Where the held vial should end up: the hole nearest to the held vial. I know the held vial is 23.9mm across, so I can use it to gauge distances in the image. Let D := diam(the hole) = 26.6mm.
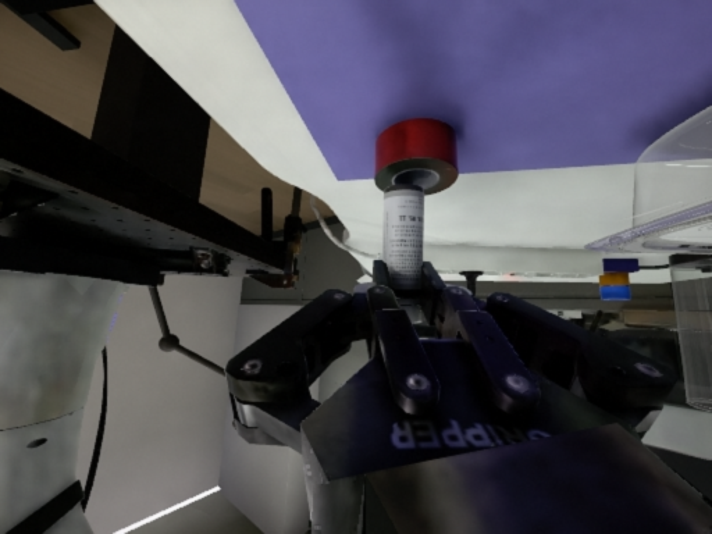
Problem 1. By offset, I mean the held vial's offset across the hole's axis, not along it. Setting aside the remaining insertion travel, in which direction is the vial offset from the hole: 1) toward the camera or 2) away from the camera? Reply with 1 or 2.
1

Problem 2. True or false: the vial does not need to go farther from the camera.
False

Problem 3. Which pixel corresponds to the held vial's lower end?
(403, 188)

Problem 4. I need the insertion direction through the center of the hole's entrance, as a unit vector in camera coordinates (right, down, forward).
[0.04, -0.99, 0.16]

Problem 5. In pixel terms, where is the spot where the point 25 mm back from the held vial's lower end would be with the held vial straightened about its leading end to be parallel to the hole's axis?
(403, 229)

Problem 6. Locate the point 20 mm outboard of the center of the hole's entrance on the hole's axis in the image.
(415, 210)

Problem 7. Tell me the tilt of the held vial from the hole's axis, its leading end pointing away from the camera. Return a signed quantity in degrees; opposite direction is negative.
-10

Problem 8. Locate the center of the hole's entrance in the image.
(415, 180)

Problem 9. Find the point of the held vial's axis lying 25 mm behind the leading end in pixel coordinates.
(402, 230)

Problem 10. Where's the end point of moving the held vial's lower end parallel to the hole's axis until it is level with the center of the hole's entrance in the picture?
(404, 172)

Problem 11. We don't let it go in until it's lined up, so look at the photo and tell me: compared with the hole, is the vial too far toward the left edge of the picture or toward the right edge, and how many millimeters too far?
Toward the left edge, 7 mm

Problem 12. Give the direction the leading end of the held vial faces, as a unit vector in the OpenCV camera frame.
[0.02, -1.00, -0.01]

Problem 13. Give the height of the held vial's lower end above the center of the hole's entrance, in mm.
10
